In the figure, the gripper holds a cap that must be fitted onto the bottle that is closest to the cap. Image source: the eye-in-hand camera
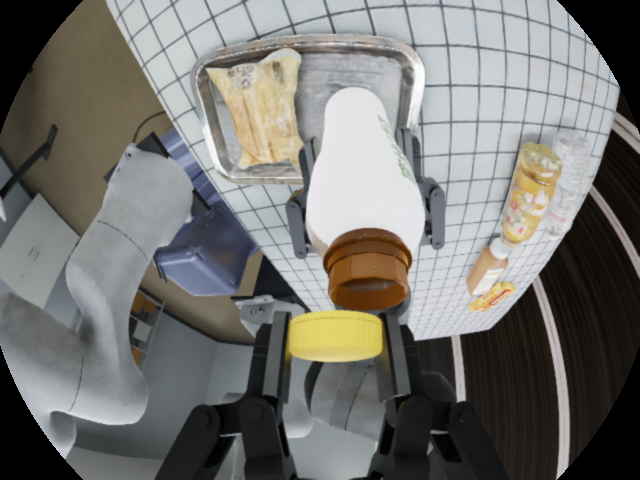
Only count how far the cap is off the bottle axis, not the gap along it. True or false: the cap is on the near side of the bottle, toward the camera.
False
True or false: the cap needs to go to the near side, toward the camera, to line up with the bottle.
True
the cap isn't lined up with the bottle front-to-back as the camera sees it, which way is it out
back, away from the camera
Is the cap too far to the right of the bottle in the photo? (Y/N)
N
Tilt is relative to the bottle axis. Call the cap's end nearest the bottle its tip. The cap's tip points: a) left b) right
a
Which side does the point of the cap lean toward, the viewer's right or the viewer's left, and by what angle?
The viewer's left, 3°
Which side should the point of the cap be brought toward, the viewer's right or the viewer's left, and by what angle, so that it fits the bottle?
The viewer's right, 3°
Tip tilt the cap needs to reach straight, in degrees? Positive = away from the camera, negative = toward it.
+2°
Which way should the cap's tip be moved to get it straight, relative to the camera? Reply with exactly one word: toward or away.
away
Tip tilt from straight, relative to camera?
2° toward the camera.
